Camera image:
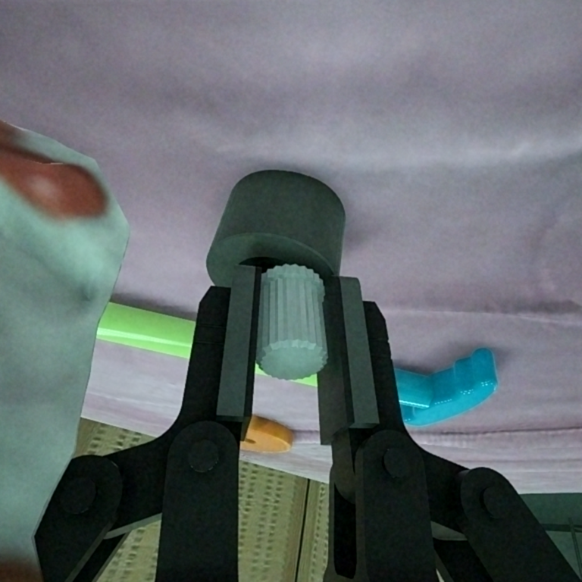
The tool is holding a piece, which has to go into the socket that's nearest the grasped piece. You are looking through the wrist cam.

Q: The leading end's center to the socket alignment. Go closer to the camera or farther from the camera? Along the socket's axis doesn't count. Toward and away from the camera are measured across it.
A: farther

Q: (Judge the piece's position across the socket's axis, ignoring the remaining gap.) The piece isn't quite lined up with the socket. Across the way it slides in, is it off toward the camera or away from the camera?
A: toward

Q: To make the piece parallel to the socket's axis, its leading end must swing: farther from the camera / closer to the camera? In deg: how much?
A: 10 deg closer

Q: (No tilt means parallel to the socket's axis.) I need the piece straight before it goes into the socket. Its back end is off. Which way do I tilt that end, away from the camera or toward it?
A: Away from the camera.

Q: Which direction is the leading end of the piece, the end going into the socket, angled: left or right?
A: left
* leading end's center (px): x=289, y=289
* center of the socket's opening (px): x=271, y=281
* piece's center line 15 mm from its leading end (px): x=290, y=334
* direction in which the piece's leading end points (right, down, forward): [-0.03, -0.73, 0.68]
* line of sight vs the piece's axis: 47 deg
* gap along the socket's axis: 5.5 mm
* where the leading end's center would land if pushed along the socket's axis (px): x=292, y=273
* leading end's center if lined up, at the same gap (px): x=267, y=296
